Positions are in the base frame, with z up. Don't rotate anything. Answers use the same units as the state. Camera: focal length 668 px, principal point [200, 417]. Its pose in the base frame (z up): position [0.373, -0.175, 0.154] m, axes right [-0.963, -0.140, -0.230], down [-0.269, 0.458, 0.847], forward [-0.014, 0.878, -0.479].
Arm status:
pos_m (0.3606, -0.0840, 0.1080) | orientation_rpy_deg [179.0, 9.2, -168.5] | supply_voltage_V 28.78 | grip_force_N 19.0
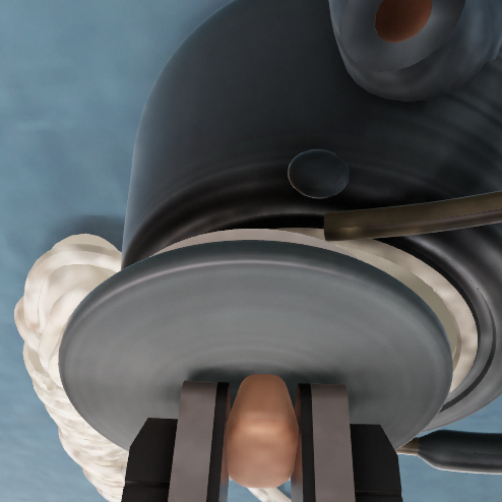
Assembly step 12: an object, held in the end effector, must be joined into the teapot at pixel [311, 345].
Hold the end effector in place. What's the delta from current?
(0.0000, 0.0000, 0.0000)
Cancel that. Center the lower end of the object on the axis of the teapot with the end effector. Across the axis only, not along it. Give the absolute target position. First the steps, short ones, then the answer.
Now at (0.3606, -0.0840, 0.1080)
Move by (-0.0124, 0.0121, 0.0000)
x: 0.3606 - 0.0124 = 0.3482
y: -0.0840 + 0.0121 = -0.0719
z: 0.1080 + 0.0000 = 0.1080
Answer: (0.3482, -0.0719, 0.1080)
